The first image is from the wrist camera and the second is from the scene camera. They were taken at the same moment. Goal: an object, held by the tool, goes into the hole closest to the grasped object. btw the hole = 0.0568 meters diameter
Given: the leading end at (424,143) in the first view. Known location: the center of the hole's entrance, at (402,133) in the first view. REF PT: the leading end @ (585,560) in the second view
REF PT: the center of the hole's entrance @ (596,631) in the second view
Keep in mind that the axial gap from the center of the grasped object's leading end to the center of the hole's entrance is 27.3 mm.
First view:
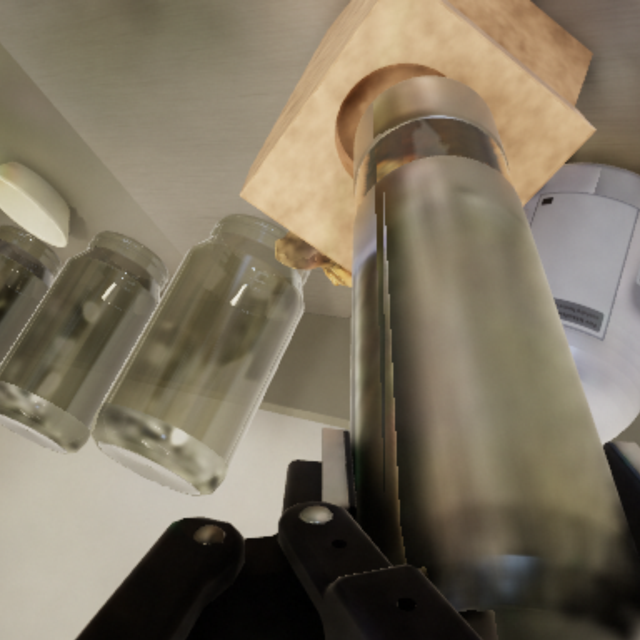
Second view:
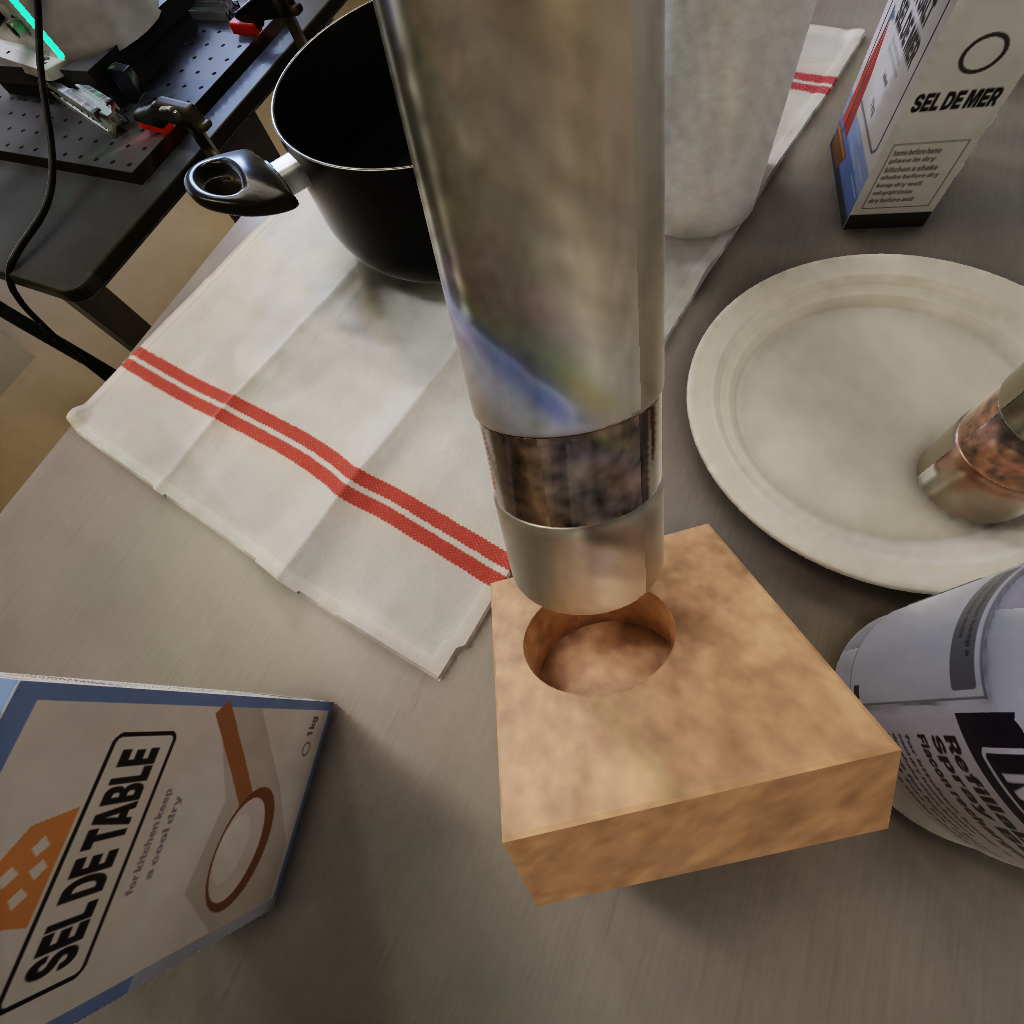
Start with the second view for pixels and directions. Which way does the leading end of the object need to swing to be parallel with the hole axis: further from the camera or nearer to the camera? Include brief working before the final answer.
If it were straight, the object would be seen about 54° from end-on
It's seen about 48° from end-on
Its rear end leans 54 - 48 = 6° nearer to the camera, so its leading end points further from the camera
Answer: Nearer

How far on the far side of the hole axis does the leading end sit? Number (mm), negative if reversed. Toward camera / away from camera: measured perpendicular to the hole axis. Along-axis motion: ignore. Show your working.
The second view: leading end at (585,560), hole at (596,631)
The first view: leading end at (424,143), hole at (402,133)
Let g be the gap along the axis, d the offset away from the second view's camera, and s the offset to the right in the second view
s ≈ 2.9 mm
In the second view it looks 25.0 mm out along the axis: 0.72 g + 0.7 d - 0.01 s = 25.0
In the first view it looks 5.2 mm out along the axis: 0.29 g - 0.61 d + 0.74 s = 5.2
Solving: g = 27.1 mm, d = 7.9 mm
Answer: 7.9

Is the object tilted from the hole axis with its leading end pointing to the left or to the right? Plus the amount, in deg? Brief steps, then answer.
Leading end at (585,560)
50 mm back along its center line: (570,437)
If it were straight, that would be at (553,434)
The difference has a component of 15.8 px to the right
At about 3.28 px/mm, that's 15.8 / 3.28 = 4.8 mm
Its rear end leans asin(4.8 / 50) = 6° that way, so its leading end points to the left
Answer: Left, 6°
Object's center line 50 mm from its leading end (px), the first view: (433,209)
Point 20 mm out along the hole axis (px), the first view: (404,148)
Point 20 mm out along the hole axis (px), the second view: (585,591)
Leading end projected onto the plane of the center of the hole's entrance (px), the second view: (600,616)
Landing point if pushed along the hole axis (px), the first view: (419,123)

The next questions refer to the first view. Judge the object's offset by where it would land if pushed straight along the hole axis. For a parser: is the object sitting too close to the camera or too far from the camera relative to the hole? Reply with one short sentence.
It is too close to the camera.
